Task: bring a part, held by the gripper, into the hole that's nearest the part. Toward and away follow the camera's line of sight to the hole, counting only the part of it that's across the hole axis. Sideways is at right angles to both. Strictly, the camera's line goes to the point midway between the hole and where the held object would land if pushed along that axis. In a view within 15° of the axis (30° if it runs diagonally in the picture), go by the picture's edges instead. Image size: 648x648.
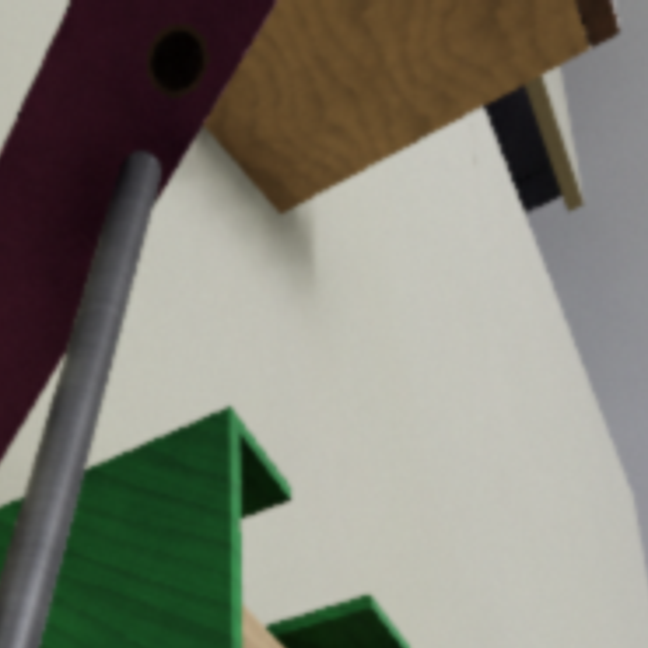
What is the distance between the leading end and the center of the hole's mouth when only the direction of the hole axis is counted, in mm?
1.5 mm

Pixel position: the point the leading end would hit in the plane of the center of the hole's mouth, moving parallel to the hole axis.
(145, 159)

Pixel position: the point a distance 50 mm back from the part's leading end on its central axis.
(54, 484)

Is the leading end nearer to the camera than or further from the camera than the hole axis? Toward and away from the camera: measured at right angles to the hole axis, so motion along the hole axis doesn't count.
Further

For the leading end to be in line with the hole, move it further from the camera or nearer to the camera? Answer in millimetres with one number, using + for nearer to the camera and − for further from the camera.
+9.0

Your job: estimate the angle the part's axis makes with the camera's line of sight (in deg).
28 deg

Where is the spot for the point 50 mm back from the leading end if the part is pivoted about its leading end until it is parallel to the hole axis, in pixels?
(9, 393)

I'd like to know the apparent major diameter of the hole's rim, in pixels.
60 px

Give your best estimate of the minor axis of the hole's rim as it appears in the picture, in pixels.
50 px

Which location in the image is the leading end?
(142, 164)

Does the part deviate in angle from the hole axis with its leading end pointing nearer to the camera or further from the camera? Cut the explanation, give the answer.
Nearer

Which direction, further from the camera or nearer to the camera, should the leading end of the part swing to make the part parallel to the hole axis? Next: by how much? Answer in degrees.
Further, 6 deg

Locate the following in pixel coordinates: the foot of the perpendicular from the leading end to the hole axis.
(174, 66)

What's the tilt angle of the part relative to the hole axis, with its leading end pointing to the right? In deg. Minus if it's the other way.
-8

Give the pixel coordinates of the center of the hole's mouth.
(177, 61)
